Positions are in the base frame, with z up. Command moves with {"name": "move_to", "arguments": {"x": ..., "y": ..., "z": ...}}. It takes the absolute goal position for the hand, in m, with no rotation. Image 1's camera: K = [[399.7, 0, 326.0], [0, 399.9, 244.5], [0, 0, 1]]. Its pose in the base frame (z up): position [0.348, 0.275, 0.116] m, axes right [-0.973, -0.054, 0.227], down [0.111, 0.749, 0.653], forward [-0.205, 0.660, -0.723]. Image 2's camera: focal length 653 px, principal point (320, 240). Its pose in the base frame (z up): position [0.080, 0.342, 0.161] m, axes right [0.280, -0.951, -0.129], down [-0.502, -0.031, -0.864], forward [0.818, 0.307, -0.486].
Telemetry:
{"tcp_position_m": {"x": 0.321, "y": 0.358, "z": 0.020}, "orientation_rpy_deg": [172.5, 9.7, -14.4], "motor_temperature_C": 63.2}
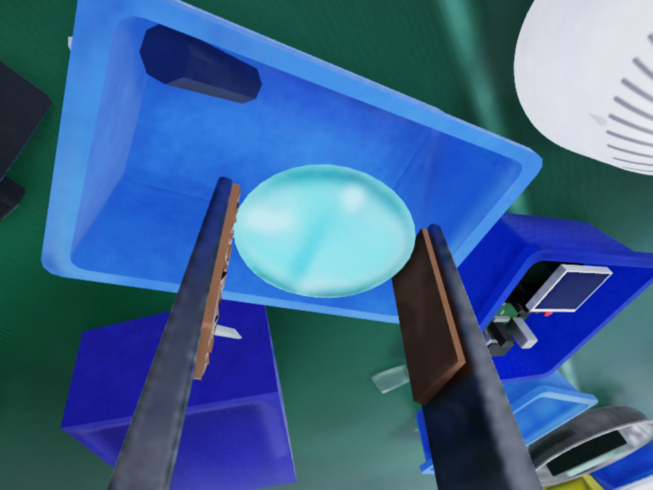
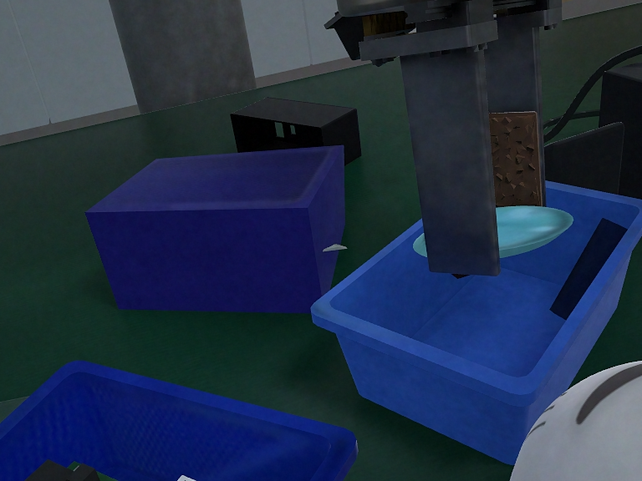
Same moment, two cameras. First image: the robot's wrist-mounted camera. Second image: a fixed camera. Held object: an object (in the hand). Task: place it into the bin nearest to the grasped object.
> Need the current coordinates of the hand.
{"x": 0.321, "y": 0.358, "z": 0.020}
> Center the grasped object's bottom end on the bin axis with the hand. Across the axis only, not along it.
{"name": "move_to", "arguments": {"x": 0.322, "y": 0.353, "z": 0.020}}
